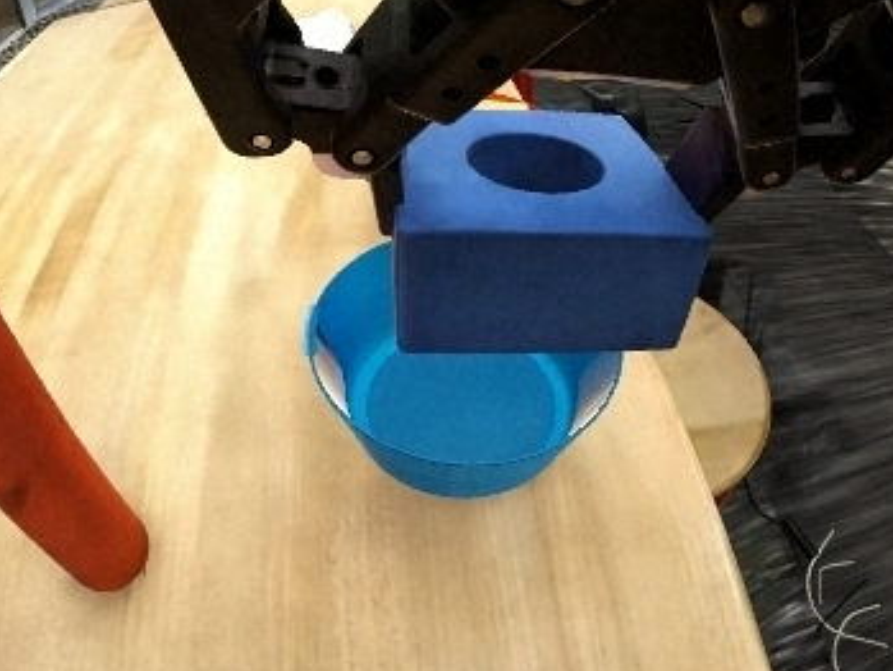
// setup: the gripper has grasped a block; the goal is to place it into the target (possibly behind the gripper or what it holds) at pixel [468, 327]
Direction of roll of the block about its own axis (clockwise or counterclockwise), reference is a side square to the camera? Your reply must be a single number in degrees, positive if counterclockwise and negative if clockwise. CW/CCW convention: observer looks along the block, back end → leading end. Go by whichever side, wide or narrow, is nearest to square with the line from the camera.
14

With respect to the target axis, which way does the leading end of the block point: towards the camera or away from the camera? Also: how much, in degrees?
7 degrees towards

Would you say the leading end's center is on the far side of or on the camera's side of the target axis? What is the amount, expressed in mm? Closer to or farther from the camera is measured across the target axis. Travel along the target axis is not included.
16.9 mm to the camera's side

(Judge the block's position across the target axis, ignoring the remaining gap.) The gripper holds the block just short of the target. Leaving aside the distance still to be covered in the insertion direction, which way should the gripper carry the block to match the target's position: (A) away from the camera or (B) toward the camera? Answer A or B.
A

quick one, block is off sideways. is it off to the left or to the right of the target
to the right
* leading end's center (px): [519, 269]
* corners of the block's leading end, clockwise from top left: [392, 207], [605, 210], [679, 354], [390, 358]
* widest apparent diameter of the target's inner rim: 305 px
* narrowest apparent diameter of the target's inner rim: 227 px
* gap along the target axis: 45.8 mm
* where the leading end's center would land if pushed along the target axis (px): [505, 366]
